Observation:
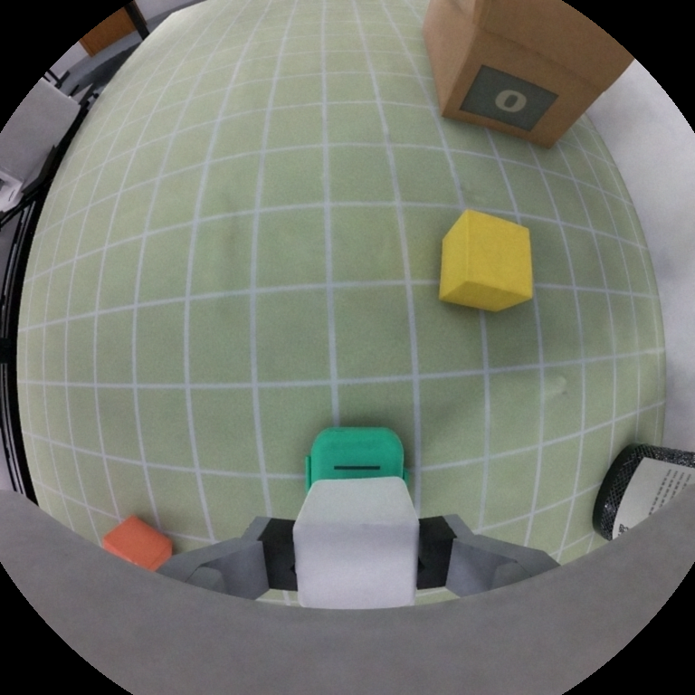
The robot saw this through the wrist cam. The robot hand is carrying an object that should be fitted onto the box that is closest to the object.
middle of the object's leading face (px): [358, 518]
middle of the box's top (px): [356, 494]
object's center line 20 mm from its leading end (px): [360, 545]
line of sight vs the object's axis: 25°
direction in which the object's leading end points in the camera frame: [0.01, 0.17, 0.99]
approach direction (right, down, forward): [-0.01, 0.07, 1.00]
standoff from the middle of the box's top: 2.09 cm
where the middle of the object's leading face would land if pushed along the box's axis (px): [356, 494]

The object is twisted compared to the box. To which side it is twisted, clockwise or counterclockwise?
Counterclockwise

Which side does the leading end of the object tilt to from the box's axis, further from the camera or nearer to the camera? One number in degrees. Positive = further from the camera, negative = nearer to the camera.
6

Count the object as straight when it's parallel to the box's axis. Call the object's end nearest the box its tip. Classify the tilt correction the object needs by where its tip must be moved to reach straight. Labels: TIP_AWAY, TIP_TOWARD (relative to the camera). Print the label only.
TIP_TOWARD

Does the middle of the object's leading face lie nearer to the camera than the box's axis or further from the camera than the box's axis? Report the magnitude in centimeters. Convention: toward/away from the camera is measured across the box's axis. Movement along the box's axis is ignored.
0.01 cm further
